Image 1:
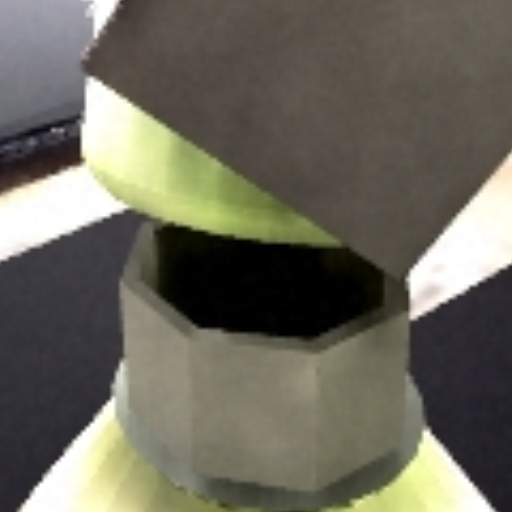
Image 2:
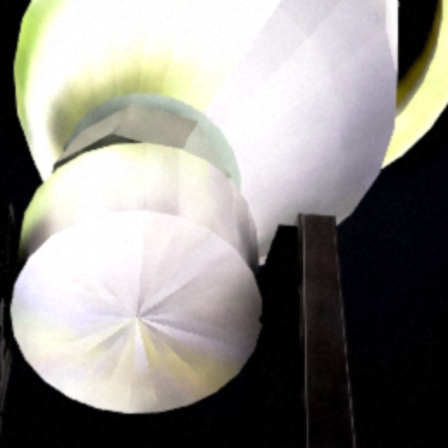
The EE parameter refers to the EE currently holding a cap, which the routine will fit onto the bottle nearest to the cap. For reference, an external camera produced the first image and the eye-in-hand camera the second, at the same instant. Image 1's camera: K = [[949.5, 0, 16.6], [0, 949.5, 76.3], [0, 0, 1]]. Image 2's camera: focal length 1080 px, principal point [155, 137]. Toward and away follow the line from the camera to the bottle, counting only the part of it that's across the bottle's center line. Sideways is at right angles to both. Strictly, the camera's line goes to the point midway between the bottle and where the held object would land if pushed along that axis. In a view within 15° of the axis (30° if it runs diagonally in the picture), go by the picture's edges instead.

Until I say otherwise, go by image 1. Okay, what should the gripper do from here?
Tilt the cap's rear end 6.1° to the left and 13.1° nearer to the camera, pivoting on its leading end. Move the cap 2.8 mm nearer to the camera. Then slide it straight on.
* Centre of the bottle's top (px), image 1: [264, 263]
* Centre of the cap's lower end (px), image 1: [253, 190]
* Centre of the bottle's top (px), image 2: [126, 220]
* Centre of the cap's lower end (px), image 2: [139, 236]
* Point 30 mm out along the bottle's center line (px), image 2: [58, 337]
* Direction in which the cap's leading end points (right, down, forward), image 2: [0.00, -0.47, 0.88]
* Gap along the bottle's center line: 5.2 mm
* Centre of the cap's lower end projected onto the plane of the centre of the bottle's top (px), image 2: [148, 219]
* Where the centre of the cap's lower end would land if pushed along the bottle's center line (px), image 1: [253, 244]
